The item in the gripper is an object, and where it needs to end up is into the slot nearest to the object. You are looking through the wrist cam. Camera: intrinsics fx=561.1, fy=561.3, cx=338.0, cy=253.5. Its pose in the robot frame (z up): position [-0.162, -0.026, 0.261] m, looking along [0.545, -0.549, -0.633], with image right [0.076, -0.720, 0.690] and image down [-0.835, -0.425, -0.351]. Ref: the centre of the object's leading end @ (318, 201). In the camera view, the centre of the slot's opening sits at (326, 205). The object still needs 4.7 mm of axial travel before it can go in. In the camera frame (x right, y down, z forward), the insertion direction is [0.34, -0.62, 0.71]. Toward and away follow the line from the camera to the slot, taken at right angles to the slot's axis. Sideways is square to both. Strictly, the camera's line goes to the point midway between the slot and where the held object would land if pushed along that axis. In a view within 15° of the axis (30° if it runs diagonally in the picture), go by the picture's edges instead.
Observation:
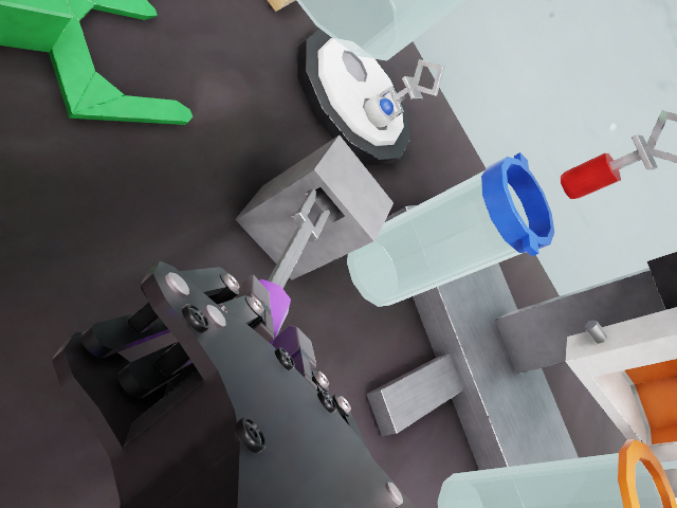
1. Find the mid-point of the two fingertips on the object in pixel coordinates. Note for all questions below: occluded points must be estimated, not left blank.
(261, 318)
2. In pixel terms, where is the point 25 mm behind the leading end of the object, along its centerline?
(302, 231)
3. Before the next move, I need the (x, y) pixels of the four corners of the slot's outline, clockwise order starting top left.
(308, 194), (320, 186), (345, 216), (332, 222)
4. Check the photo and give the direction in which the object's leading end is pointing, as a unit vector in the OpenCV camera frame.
[0.23, -0.56, 0.79]
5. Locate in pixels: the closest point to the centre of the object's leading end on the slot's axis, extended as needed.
(323, 210)
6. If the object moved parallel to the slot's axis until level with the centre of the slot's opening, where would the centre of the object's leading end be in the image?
(322, 196)
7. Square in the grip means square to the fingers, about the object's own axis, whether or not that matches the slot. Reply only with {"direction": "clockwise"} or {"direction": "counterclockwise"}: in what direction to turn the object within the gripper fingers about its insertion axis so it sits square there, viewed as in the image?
{"direction": "counterclockwise"}
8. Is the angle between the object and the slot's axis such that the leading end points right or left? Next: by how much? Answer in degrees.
left, 3 deg
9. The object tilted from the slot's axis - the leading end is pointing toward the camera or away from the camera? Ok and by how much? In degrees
away, 8 deg
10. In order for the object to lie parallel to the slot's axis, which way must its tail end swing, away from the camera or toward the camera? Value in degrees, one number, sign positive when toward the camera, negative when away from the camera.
-8
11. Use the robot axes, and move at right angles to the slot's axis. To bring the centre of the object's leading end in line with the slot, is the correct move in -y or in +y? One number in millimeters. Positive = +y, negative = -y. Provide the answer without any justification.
-4.4
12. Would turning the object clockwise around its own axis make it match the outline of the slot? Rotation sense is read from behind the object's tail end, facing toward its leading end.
no
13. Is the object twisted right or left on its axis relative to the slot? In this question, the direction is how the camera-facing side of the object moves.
right
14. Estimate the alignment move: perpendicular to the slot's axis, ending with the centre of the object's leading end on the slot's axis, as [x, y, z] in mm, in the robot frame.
[-1.8, -4.4, -1.6]
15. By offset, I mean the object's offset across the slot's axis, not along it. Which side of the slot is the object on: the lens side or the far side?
the lens side
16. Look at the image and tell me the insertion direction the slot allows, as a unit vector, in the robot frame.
[0.93, -0.37, 0.00]
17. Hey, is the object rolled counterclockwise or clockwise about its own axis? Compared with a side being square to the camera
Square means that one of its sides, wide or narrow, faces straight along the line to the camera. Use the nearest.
clockwise
